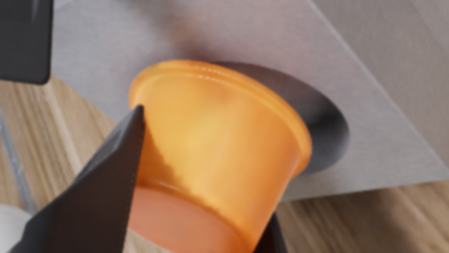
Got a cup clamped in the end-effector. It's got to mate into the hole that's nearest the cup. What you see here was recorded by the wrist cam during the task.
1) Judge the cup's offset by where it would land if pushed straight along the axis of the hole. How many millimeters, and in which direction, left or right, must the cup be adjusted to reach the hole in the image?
10 mm, right

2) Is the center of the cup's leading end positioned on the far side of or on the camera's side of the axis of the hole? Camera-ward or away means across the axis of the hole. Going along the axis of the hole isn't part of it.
Camera's side

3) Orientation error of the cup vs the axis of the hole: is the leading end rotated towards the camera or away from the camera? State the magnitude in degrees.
0°

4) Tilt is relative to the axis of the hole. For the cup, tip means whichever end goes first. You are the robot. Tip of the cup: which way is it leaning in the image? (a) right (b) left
a

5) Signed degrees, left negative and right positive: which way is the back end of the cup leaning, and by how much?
-6°

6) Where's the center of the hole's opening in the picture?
[250, 125]

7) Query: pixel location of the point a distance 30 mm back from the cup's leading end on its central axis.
[186, 203]

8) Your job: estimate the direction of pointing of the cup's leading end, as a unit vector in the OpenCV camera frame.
[0.34, -0.82, 0.46]

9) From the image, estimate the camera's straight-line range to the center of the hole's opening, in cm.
21.3 cm

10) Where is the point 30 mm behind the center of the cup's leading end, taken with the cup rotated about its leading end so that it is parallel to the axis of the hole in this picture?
[194, 206]

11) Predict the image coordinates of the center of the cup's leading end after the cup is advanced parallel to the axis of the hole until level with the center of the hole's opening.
[222, 115]
